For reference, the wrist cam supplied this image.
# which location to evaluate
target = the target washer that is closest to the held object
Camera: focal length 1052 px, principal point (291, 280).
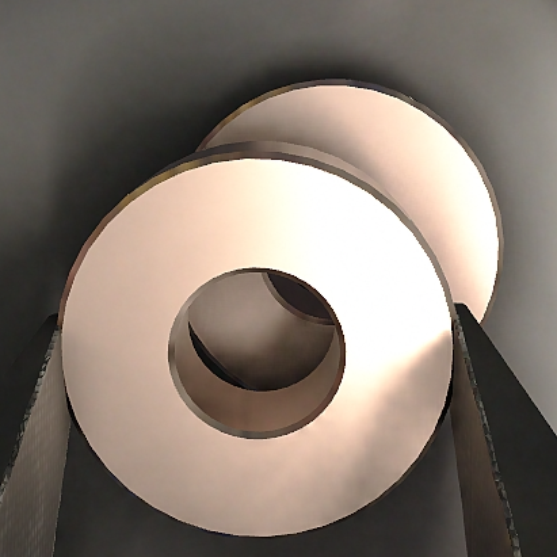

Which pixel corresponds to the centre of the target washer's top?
(331, 252)
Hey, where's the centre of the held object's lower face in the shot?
(261, 320)
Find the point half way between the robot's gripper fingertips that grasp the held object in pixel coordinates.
(259, 321)
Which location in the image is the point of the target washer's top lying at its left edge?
(162, 249)
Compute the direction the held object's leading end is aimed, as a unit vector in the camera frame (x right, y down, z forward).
[0.01, -0.21, 0.98]
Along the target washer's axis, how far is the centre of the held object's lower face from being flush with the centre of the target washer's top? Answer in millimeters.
Unclear when looking along the axis: about 5 to 18 mm. A look from the side would settle it.
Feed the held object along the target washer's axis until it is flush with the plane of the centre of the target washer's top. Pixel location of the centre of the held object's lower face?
(270, 304)
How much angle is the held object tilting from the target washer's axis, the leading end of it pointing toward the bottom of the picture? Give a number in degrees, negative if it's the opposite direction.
-1
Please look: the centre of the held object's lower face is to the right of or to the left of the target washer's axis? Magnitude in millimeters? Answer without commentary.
Left, 7 mm
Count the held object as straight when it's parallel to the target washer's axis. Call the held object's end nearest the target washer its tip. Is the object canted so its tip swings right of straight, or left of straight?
Left
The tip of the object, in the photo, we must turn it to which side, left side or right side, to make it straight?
right
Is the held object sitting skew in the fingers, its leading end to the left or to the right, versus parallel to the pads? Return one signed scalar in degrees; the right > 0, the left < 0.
0
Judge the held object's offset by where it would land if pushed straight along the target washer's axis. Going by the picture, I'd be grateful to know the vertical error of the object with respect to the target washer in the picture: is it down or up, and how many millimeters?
Down, 6 mm
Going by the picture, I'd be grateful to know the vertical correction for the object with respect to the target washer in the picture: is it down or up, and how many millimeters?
Up, 6 mm
